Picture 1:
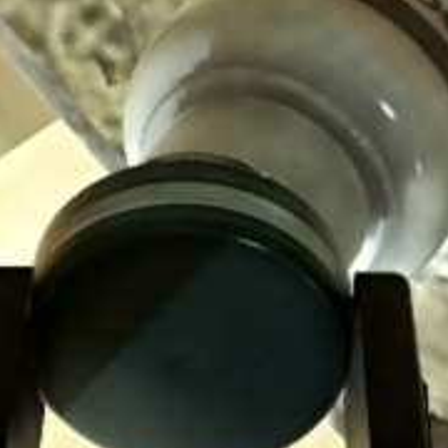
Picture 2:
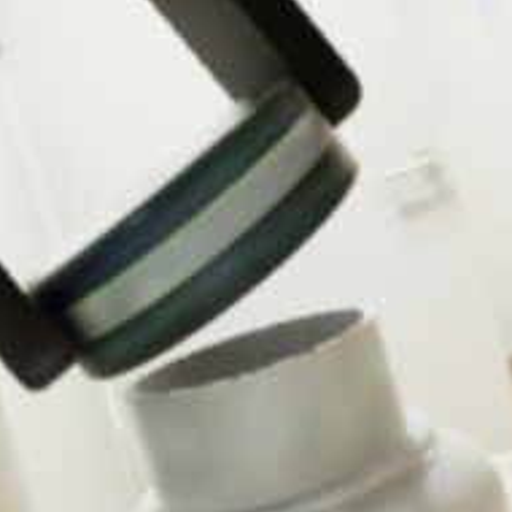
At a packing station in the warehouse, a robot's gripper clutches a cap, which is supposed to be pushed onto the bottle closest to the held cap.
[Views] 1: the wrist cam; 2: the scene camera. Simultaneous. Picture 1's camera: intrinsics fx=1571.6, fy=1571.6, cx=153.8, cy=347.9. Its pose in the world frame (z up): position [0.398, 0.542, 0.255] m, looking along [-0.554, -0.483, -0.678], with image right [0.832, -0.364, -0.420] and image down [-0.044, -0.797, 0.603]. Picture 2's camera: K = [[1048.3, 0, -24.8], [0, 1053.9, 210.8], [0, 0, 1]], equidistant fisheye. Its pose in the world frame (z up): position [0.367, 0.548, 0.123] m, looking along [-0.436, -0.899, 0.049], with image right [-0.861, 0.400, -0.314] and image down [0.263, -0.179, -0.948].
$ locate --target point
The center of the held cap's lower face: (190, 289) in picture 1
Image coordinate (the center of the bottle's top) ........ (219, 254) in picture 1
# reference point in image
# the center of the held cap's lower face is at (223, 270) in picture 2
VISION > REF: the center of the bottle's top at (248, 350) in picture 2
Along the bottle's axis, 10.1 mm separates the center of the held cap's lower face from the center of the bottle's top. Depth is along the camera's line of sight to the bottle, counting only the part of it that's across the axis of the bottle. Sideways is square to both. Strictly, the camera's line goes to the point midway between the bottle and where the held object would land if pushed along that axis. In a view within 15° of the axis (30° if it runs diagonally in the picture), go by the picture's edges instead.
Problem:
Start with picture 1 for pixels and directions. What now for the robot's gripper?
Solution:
Swing the cap's tail end 18.2 degrees to the left and 9.9 degrees away from the viewer, pivoting on its leading end. Move the cap 1.7 mm away from the viewer. Then guide it straight on.
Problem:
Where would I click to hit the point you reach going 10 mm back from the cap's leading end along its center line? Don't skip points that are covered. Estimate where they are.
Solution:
(186, 340)
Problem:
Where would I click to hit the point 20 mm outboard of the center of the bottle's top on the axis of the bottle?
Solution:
(155, 346)
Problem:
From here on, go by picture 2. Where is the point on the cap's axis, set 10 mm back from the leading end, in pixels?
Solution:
(171, 203)
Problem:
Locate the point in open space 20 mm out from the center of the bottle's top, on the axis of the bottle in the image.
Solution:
(196, 189)
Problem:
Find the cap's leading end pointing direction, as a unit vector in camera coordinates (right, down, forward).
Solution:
[0.63, 0.78, -0.02]
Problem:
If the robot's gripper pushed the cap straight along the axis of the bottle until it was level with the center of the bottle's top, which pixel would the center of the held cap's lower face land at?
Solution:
(249, 352)
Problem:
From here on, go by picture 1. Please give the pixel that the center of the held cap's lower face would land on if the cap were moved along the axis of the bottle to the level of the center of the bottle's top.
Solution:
(221, 245)
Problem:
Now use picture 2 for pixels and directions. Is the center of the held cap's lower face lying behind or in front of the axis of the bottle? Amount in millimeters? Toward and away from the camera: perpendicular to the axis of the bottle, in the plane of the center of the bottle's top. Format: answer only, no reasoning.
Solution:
1.8 mm in front
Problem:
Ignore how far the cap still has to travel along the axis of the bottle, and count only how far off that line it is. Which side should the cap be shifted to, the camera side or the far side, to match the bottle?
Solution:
The far side, 1.8 mm.
